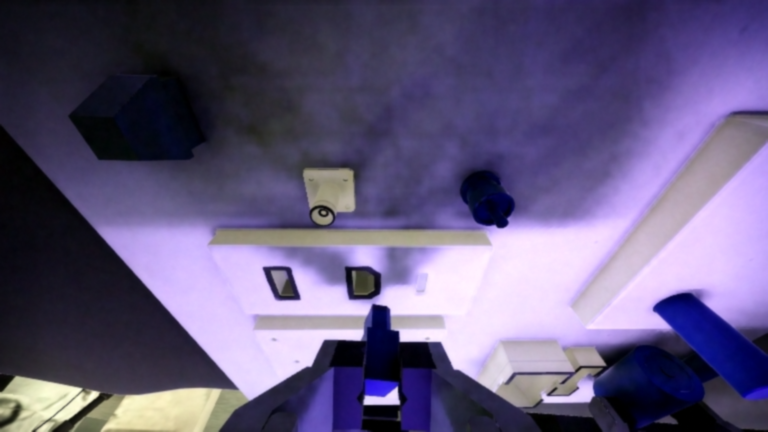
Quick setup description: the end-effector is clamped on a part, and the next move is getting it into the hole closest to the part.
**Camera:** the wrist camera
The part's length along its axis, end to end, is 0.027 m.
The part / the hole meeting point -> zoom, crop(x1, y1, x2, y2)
crop(270, 220, 480, 430)
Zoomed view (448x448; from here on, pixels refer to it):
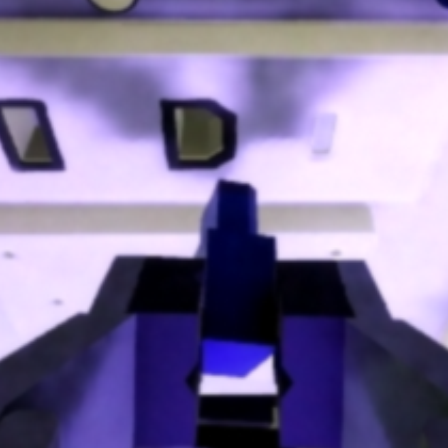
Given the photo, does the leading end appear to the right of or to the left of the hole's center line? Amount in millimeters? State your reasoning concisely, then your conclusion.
Leading end at (229, 201), hole at (199, 136)
Gap along the axis ≈ 12.4 mm
Pushed straight in, it lands at (229, 149)
Its miss has a component of 30.2 px to the right
Scale that way ≈ 4.55 px/mm
Offset = 30.2 / 4.55 = 6.6 mm
Answer: right, 6.6 mm
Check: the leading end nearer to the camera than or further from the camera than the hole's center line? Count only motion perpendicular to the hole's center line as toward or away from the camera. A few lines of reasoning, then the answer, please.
Leading end at (229, 201), hole at (199, 136)
Gap along the axis ≈ 12.4 mm
Pushed straight in, it lands at (229, 149)
Its miss has a component of 12.4 px further from the camera
Scale that way ≈ 2.85 px/mm
Offset = 12.4 / 2.85 = 4.4 mm
Answer: further
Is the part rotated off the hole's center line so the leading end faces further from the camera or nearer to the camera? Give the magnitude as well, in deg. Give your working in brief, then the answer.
If it were straight, the part would be seen about 59° from end-on
It's seen about 64° from end-on
Its back end leans 64 - 59 = 5° further from the camera, so its leading end points nearer to the camera
Answer: nearer, 5°
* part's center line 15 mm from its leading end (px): (226, 281)
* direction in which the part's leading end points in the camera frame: [0.01, -0.67, 0.74]
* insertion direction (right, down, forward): [-0.02, -0.59, 0.80]
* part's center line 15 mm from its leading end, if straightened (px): (228, 278)
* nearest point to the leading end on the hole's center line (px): (196, 188)
